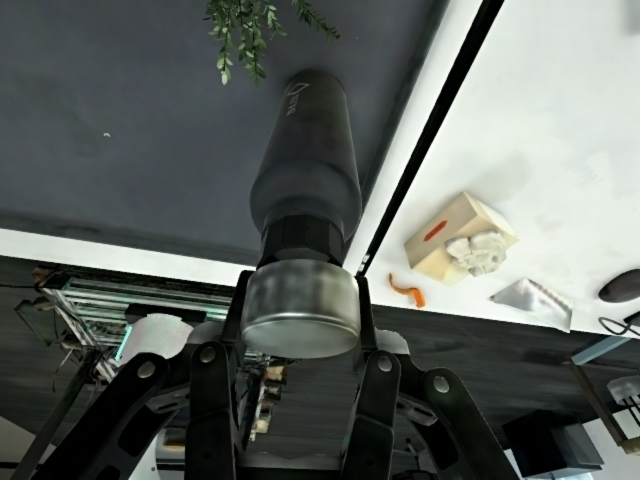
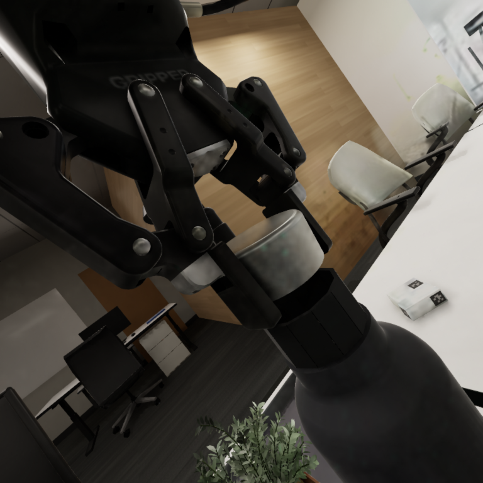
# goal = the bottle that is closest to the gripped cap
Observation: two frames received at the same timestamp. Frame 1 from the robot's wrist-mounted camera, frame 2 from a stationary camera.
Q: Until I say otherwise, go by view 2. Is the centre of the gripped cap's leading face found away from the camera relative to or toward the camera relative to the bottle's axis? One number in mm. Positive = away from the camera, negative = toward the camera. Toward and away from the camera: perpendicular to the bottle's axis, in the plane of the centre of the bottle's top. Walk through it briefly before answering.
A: View 2: leading end at (276, 274), bottle at (295, 295)
View 1: leading end at (303, 289), bottle at (299, 275)
Let g be the gap along the axis, d the offset away from view 2's camera, and s the offset to the right in view 2
s ≈ -1.6 mm
In view 2 it looks 13.4 mm out along the axis: 0.93 g + 0.36 d = 13.4
In view 1 it looks 6.1 mm out along the axis: 0.77 g - 0.51 d + 0.38 s = 6.1
Solving: g = 12.3 mm, d = 5.4 mm
Answer: 5.4
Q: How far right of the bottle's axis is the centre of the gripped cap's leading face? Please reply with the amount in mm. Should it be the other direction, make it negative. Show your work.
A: Leading end at (276, 274), bottle at (295, 295)
Gap along the axis ≈ 12.3 mm
Pushed straight on, it lands at (290, 294)
Its miss has a component of 3.2 px left
Scale that way ≈ 2.04 px/mm
Offset = 3.2 / 2.04 = 1.6 mm
Answer: -1.6
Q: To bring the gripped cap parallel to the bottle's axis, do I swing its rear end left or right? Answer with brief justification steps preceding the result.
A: Leading end at (276, 274)
20 mm back along its center line: (256, 240)
If it were straight, that would be at (252, 242)
The difference has a component of 4.3 px right
At about 2.04 px/mm, that's 4.3 / 2.04 = 2.1 mm
Its rear end leans asin(2.1 / 20) = 6° that way, so its leading end points left
Answer: left
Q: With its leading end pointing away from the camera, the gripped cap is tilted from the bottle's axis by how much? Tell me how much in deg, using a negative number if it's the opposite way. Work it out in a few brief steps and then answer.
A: If it were straight, the gripped cap would be seen about 75° from end-on
It's seen about 69° from end-on
Its rear end leans 75 - 69 = 6° toward the camera, so its leading end points away from the camera
Answer: 6
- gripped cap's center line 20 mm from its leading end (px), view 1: (301, 332)
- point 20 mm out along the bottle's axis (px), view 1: (297, 310)
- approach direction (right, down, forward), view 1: [0.01, -0.68, 0.73]
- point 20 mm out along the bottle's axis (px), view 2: (271, 262)
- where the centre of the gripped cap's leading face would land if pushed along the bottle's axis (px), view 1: (304, 269)
